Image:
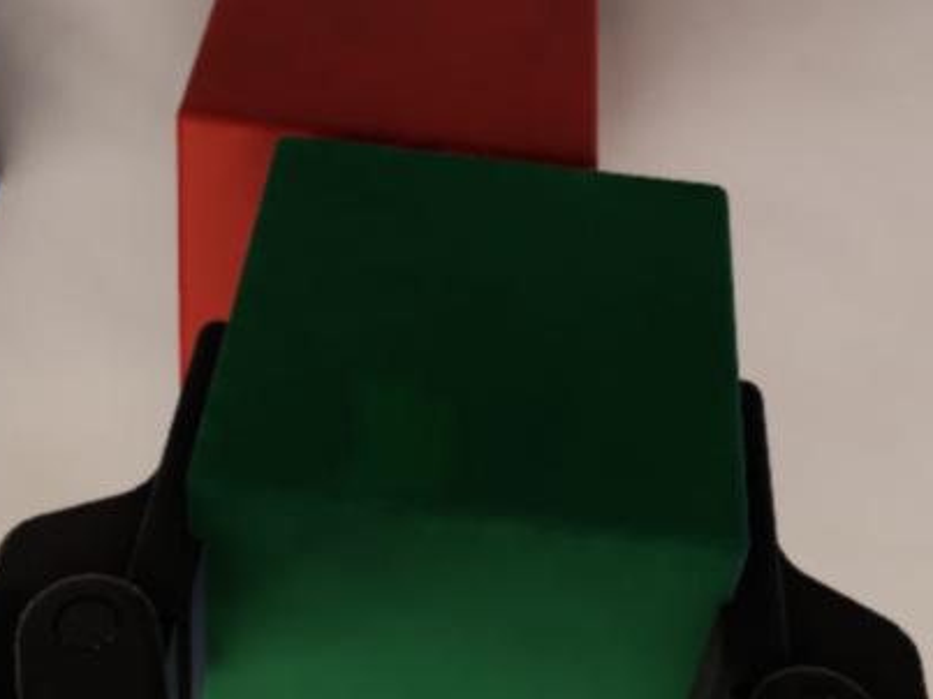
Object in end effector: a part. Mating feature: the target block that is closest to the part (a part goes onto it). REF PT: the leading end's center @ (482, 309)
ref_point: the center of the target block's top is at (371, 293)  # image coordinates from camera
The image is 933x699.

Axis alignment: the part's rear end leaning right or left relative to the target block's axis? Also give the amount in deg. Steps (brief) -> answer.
Leading end at (482, 309)
30 mm back along its center line: (461, 508)
If it were straight, that would be at (465, 506)
The difference has a component of 3.8 px left
At about 9.43 px/mm, that's 3.8 / 9.43 = 0.4 mm
Its rear end leans asin(0.4 / 30) = 1° that way, so its leading end points right
Answer: 1° left

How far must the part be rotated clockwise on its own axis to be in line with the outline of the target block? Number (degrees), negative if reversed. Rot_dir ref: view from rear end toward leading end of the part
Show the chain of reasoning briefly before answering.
Across its leading end, its midline runs from (275, 285) to (691, 334)
Matched to the target block, that would run from (275, 281) to (690, 337)
So it's rolled about 1° counterclockwise
Answer: +1

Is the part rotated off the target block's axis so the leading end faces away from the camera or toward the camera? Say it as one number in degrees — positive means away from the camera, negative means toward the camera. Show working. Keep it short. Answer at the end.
If it were straight, the part would be seen about 44° from end-on
It's seen about 45° from end-on
Its rear end leans 45 - 44 = 1° away from the camera, so its leading end points toward the camera
Answer: -1

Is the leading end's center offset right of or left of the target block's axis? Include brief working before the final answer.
Leading end at (482, 309), target block at (371, 293)
Gap along the axis ≈ 6.3 mm
Pushed straight on, it lands at (485, 273)
Its miss has a component of 110.4 px right
Scale that way ≈ 8.07 px/mm
Offset = 110.4 / 8.07 = 13.7 mm
Answer: right

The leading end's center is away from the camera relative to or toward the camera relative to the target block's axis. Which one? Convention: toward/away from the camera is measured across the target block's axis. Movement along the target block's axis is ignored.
toward

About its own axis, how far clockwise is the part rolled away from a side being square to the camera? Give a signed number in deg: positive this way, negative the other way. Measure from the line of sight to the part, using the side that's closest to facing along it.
+1

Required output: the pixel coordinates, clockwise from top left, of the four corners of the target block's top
(172, 112), (601, 165), (541, 448), (176, 402)

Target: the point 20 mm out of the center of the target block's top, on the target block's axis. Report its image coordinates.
(352, 411)

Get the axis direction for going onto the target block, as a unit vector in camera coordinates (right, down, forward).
[0.09, -0.65, 0.75]

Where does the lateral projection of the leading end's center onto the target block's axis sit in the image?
(366, 328)
